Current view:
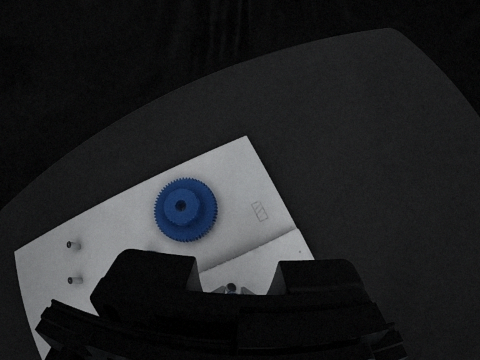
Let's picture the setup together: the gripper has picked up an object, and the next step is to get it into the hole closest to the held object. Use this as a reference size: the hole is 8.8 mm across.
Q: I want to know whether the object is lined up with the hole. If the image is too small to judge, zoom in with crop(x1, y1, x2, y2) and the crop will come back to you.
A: crop(180, 240, 280, 340)
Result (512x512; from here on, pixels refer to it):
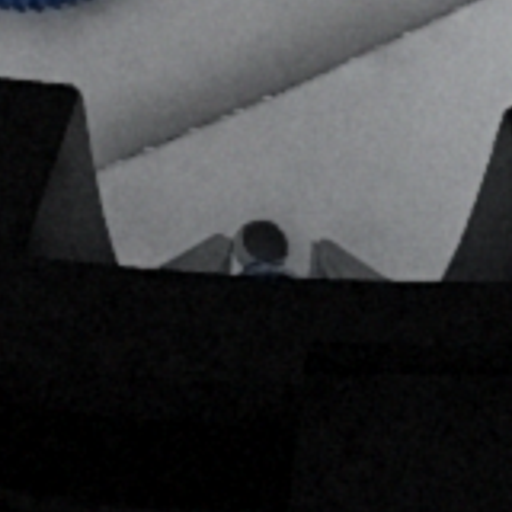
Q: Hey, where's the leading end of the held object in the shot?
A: [262, 283]
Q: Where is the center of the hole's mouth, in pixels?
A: [260, 246]
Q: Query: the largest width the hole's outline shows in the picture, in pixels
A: 54
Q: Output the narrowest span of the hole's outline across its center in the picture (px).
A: 52
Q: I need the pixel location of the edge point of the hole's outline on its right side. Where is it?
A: [287, 247]
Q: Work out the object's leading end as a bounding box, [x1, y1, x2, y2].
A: [237, 259, 288, 307]
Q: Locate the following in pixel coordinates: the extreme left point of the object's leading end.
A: [236, 283]
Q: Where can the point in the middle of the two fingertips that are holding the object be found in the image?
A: [267, 260]
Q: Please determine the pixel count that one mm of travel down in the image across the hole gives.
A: 5.8
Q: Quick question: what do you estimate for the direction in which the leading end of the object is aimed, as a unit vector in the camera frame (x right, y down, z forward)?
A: [-0.06, 0.36, 0.93]
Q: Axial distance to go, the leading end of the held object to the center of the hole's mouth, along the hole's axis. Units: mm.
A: Can't tell exactly when looking along the axis: roughly 0 to 20 mm. A look from the side would help.
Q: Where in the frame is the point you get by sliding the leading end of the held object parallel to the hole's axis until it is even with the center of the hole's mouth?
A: [268, 275]
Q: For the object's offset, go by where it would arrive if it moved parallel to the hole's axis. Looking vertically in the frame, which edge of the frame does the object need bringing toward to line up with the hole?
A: The top edge
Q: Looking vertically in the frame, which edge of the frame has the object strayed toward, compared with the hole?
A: The bottom edge
